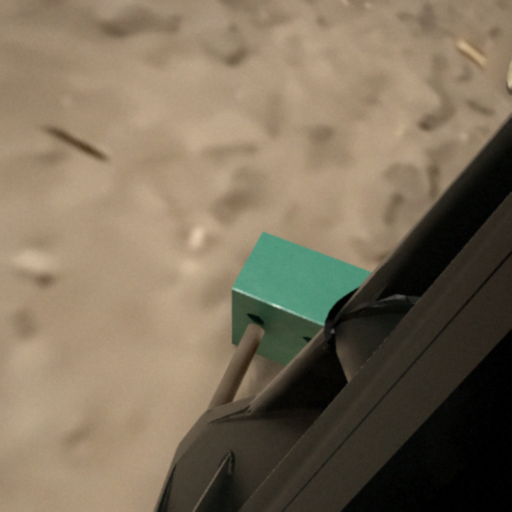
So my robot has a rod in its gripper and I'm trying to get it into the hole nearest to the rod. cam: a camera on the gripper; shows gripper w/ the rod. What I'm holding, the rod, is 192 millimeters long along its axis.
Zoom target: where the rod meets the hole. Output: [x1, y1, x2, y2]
[200, 300, 310, 410]
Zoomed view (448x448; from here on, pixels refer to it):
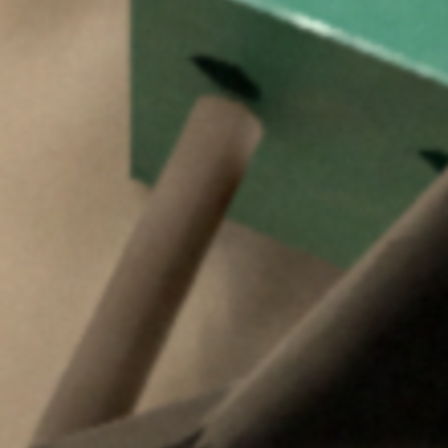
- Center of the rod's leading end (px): (236, 114)
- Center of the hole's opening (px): (225, 75)
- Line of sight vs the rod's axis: 62°
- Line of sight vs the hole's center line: 64°
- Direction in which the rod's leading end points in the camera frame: [0.39, -0.72, 0.57]
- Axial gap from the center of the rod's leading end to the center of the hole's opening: 1 mm
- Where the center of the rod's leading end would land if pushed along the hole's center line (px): (240, 106)

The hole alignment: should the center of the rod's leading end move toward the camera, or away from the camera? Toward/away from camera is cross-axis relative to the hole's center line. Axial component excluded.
Toward

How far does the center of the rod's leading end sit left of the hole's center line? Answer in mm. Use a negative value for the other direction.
-2

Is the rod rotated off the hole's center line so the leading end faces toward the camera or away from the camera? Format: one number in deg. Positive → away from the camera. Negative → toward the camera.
3
